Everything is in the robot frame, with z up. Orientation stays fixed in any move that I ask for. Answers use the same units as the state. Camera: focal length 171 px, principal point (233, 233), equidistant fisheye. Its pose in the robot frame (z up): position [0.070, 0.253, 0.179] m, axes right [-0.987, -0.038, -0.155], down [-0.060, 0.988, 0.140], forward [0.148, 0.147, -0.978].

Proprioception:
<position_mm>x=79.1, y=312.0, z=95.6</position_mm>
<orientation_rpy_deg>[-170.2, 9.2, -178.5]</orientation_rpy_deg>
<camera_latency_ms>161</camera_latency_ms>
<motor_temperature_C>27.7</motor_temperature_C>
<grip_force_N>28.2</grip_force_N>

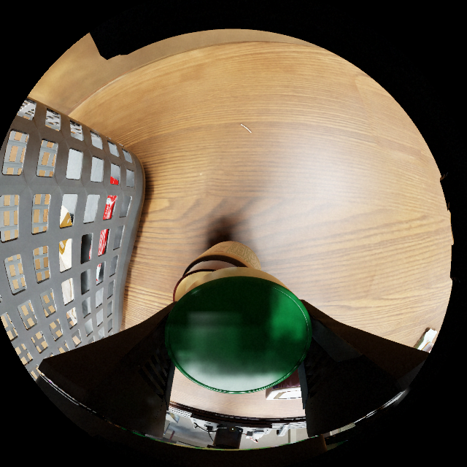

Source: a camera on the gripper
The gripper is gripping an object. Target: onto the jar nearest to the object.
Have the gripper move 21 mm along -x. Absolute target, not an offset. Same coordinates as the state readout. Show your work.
Now at x=79.1, y=312.0, z=95.6
Move by x=-21.0, y=0.0, z=0.0
x: 79.1 - 21.0 = 58.1
y: 312.0 + 0.0 = 312.0
z: 95.6 + 0.0 = 95.6
So: x=58.1, y=312.0, z=95.6
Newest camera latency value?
161 ms
